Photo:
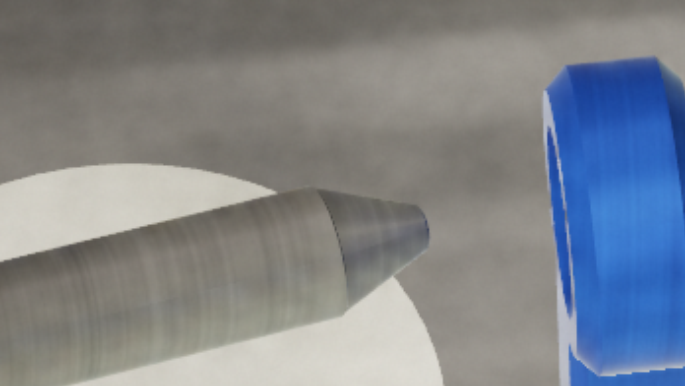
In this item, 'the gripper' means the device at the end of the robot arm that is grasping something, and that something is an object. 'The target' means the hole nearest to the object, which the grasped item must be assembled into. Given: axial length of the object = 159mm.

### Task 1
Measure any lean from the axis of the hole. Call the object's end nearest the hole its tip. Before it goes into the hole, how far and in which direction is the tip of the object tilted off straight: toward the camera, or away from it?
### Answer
12° away from the camera
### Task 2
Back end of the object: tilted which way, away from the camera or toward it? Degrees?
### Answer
Toward the camera, 12°
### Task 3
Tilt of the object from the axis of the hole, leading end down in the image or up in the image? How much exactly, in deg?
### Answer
Up, 7°
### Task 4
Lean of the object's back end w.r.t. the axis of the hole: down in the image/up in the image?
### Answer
Down
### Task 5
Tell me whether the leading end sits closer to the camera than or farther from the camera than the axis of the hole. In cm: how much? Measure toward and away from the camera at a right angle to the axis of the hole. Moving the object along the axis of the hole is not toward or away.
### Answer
Can't tell exactly from this view: somewhere between 0.5 cm closer and 0.8 cm farther. I'd look again from closer, or from another side.
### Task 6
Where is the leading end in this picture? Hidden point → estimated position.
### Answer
[423, 226]
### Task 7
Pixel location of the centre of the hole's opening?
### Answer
[559, 223]
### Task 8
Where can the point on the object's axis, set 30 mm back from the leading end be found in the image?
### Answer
[100, 307]
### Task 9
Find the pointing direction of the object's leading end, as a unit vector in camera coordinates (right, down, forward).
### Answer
[0.92, -0.22, 0.31]
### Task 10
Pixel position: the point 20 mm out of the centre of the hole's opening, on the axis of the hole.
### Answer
[336, 248]
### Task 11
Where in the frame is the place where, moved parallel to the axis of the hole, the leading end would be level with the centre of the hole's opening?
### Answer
[559, 211]
